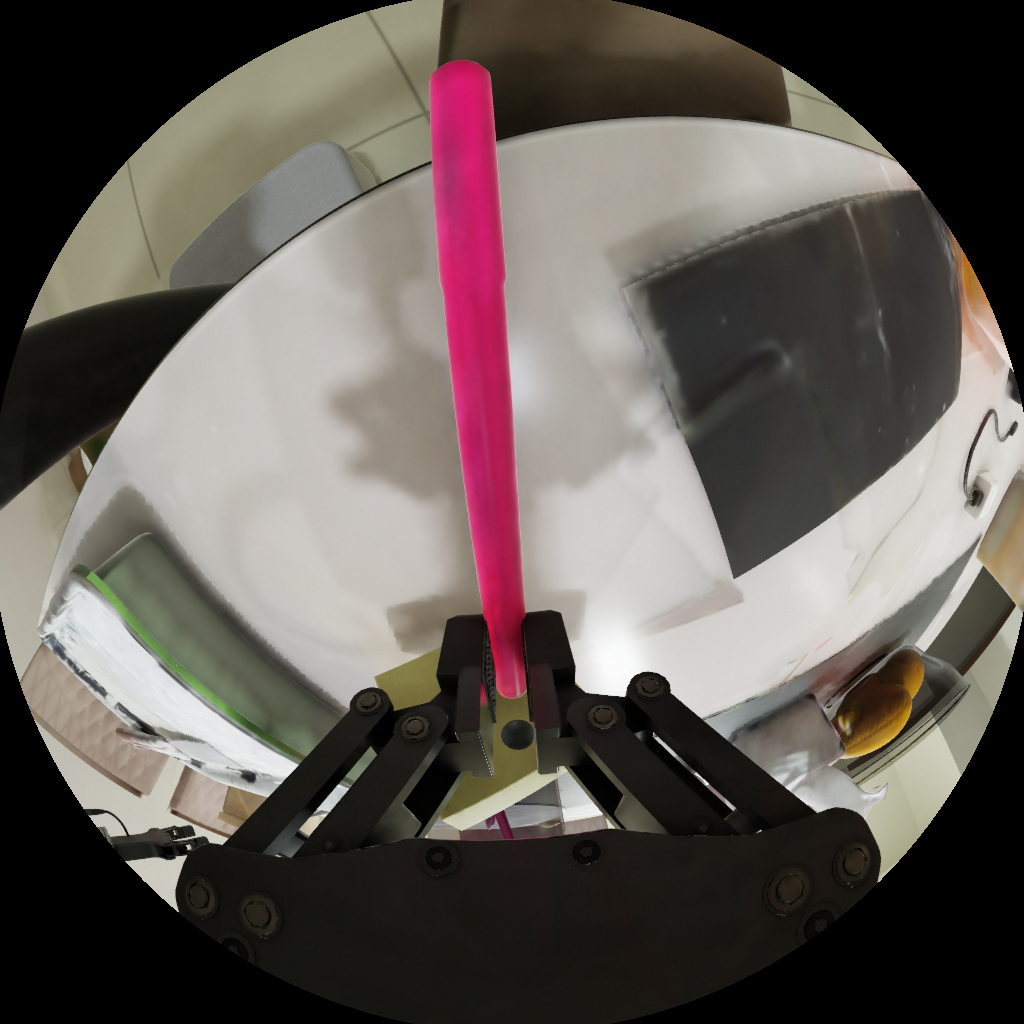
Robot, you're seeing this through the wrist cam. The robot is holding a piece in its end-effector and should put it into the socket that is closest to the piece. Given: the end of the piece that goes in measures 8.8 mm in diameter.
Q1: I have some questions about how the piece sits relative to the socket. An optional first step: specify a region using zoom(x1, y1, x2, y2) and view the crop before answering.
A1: zoom(430, 610, 590, 770)
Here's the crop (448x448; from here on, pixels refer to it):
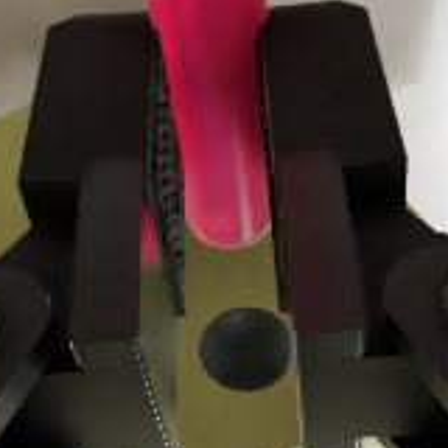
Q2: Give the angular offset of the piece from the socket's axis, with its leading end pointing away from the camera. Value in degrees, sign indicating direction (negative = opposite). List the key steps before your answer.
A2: If it were straight, the piece would be seen about 28° from end-on
It's seen about 33° from end-on
Its rear end leans 33 - 28 = 5° farther from the camera, so its leading end points closer to the camera
Answer: -5
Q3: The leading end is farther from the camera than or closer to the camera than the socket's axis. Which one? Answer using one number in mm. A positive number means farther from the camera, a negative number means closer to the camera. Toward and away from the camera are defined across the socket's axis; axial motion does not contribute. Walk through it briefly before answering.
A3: Leading end at (232, 220), socket at (247, 348)
Gap along the axis ≈ 25.3 mm
Pushed straight in, it lands at (245, 318)
Its miss has a component of 30.1 px farther from the camera
Scale that way ≈ 7.71 px/mm
Offset = 30.1 / 7.71 = 3.9 mm
Answer: 3.9
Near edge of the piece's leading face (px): (237, 256)
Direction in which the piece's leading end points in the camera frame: [0.06, 0.88, 0.48]
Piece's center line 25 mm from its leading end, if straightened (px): (213, 69)
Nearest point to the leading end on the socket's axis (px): (234, 256)
